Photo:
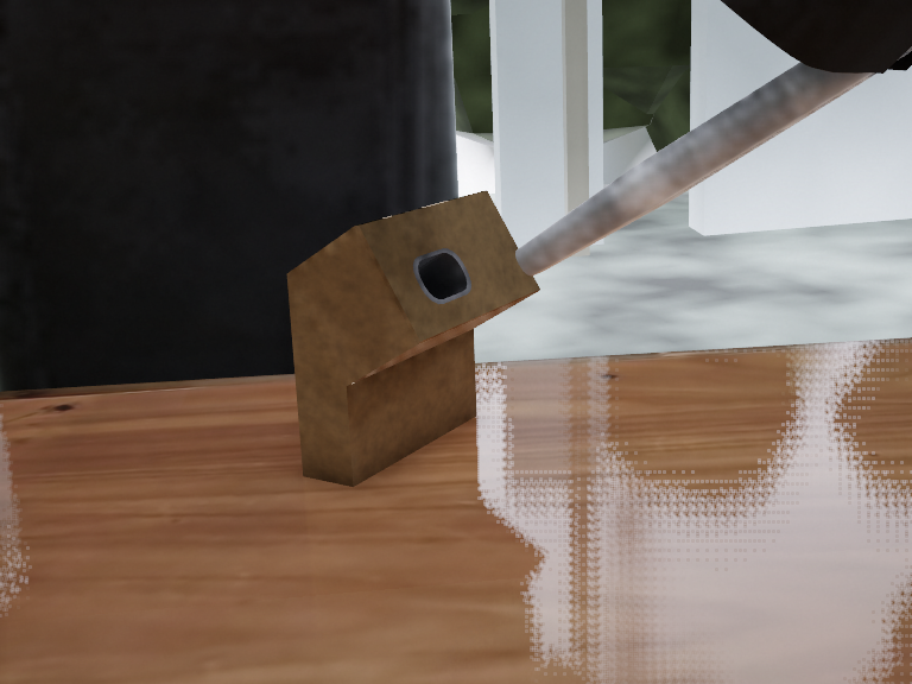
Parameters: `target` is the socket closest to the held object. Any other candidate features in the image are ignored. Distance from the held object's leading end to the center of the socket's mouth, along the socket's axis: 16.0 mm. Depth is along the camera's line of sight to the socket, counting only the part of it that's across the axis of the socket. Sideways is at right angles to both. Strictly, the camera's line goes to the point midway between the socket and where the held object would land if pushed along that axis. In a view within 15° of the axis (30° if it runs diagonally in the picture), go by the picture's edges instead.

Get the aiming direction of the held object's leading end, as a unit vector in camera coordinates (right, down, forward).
[-0.70, 0.42, 0.58]
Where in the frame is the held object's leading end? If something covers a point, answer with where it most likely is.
(530, 260)
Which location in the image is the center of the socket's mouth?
(443, 275)
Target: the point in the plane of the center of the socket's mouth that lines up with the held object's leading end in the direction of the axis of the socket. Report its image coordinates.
(471, 295)
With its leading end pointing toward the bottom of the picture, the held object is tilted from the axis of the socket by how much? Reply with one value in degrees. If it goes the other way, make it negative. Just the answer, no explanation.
1
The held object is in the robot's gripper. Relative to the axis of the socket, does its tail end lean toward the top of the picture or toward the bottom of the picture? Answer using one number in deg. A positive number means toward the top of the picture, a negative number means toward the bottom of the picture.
1
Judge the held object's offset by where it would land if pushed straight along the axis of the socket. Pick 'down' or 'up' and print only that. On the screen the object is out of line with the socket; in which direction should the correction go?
up
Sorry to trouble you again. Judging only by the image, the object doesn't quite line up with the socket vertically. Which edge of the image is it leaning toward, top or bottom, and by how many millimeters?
Bottom, 6.4 mm
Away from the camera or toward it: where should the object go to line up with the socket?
Toward it
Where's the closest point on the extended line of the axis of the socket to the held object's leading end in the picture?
(501, 239)
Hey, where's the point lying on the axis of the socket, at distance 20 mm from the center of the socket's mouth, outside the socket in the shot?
(516, 229)
